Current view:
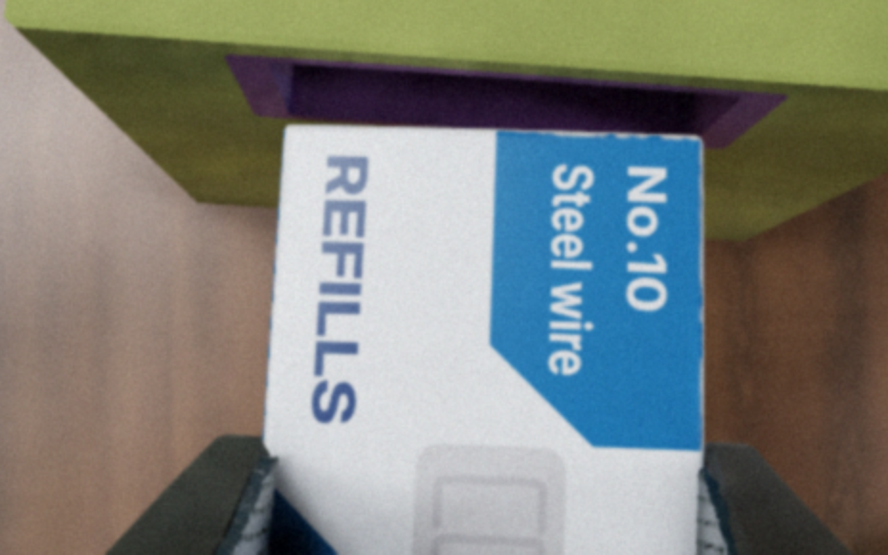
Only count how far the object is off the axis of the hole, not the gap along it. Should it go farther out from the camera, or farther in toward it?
Farther out from the camera, 3.8 mm.
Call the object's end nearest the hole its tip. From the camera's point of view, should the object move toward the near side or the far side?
Toward the far side.
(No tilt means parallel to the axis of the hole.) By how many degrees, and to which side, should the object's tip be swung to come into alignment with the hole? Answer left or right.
2 degrees, right
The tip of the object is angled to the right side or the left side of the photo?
It is angled to the left side.
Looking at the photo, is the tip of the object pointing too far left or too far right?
It's pointing too far left.
